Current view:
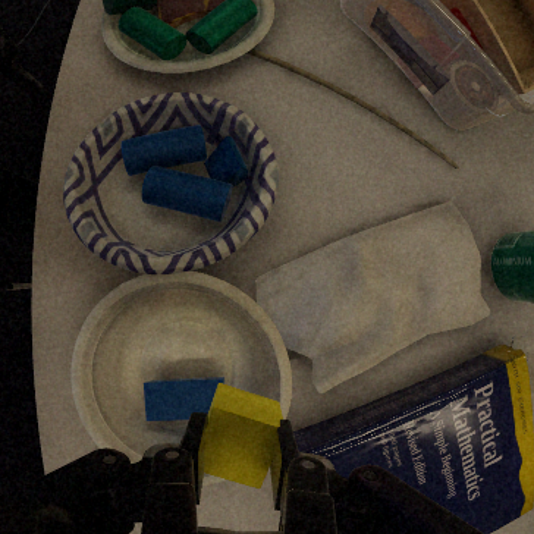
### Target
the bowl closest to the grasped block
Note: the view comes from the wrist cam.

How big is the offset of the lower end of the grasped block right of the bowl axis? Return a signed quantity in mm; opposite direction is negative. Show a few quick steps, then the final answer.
Leading end at (239, 420), bowl at (176, 388)
Gap along the axis ≈ 72.8 mm
Pushed straight in, it lands at (239, 379)
Its miss has a component of 57.9 px right
Scale that way ≈ 1.51 px/mm
Offset = 57.9 / 1.51 = 38.3 mm
Answer: 38.3
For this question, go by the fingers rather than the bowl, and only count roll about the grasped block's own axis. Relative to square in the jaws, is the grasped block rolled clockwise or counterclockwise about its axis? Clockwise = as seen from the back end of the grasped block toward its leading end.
clockwise
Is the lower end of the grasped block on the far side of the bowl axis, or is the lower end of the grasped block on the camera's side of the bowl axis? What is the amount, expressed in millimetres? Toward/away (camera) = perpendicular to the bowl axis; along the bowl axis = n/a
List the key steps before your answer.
Leading end at (239, 420), bowl at (176, 388)
Gap along the axis ≈ 72.8 mm
Pushed straight in, it lands at (239, 379)
Its miss has a component of 27.2 px towards the camera
Scale that way ≈ 1.44 px/mm
Offset = 27.2 / 1.44 = 18.9 mm
Answer: camera's side, 18.9 mm
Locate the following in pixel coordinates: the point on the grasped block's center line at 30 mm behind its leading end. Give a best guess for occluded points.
(237, 450)
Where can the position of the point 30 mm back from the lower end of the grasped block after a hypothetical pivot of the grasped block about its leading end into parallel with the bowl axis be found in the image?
(238, 447)
